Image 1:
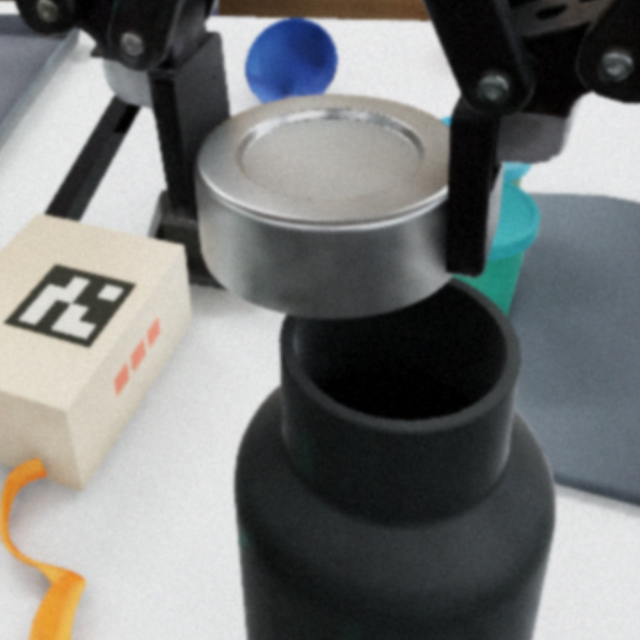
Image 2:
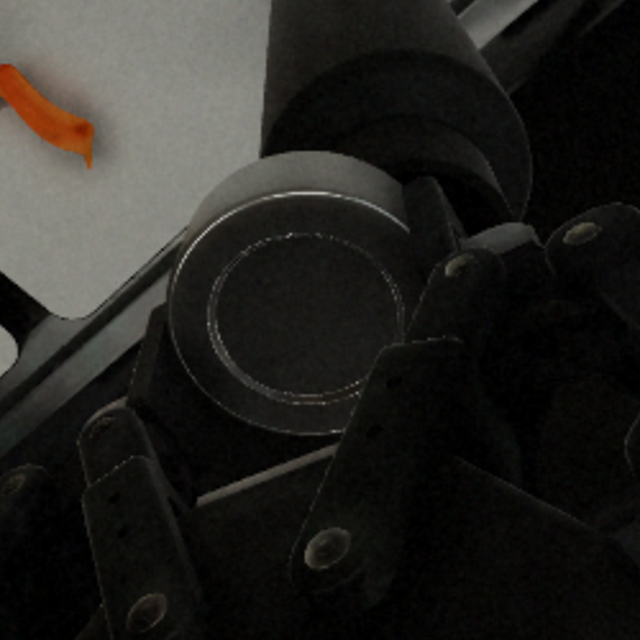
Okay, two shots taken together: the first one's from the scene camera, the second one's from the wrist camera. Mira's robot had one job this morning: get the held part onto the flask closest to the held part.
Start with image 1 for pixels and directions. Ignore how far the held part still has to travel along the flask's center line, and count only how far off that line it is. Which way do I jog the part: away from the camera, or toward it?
toward
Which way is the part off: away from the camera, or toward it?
away
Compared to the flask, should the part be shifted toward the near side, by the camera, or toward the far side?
Toward the near side, 18.3 mm.
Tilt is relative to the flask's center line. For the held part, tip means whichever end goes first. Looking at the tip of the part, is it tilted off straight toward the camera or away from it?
Toward
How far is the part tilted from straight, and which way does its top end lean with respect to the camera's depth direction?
4 degrees, top end away from the camera
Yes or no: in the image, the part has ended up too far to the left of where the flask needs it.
Yes
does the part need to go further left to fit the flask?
no
